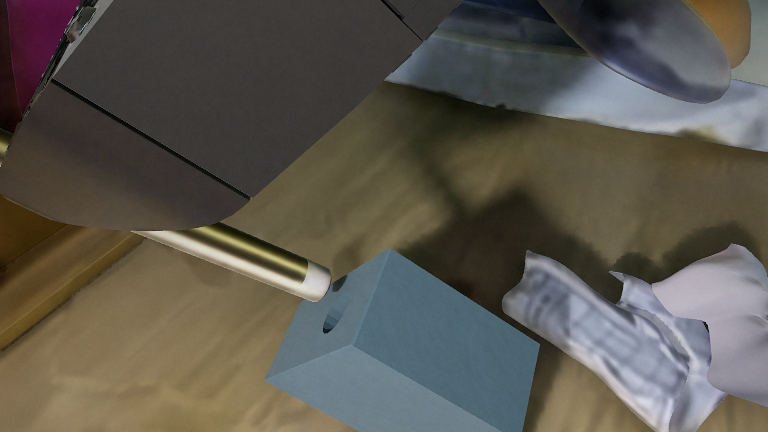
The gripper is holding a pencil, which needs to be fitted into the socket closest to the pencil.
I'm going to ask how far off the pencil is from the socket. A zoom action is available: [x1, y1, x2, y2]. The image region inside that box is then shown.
[230, 220, 400, 390]
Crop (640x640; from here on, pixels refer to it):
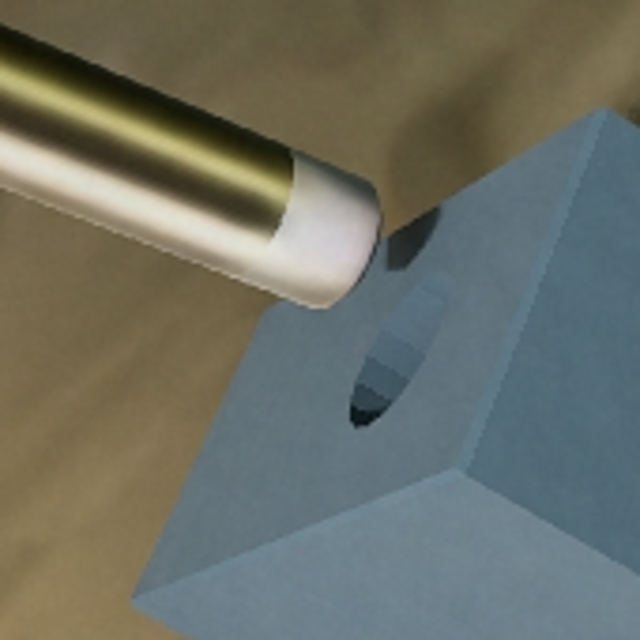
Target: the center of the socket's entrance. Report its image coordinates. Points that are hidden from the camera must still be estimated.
(399, 348)
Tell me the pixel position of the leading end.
(350, 247)
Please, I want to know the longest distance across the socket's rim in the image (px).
178 px
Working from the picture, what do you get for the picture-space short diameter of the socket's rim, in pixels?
52 px
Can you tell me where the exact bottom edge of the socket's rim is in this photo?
(353, 427)
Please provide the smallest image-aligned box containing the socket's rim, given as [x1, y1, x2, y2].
[349, 270, 450, 427]
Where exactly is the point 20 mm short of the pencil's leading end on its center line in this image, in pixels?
(64, 131)
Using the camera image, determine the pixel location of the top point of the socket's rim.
(445, 270)
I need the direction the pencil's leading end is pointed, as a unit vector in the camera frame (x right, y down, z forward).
[0.78, 0.39, 0.49]
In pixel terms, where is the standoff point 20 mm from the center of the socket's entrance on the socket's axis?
(118, 182)
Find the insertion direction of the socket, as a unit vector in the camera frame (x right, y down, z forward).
[0.80, 0.53, 0.28]
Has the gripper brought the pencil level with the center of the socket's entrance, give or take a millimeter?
no
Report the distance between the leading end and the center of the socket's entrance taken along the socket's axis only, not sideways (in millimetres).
4.9 mm
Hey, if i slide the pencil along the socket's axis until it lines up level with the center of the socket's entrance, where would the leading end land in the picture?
(414, 286)
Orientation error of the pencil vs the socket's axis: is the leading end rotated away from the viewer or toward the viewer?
away
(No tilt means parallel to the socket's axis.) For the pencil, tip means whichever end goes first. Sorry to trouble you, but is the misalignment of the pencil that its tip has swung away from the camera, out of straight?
Yes
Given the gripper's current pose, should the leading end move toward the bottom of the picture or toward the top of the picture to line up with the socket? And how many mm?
down, 3.7 mm
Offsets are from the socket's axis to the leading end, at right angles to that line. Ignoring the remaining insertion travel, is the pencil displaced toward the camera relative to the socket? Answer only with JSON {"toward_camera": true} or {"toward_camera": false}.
{"toward_camera": false}
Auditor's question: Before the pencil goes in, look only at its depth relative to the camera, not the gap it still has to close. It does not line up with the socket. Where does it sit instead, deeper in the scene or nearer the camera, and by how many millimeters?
Deeper in the scene, 4.0 mm
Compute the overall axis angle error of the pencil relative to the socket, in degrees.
14°
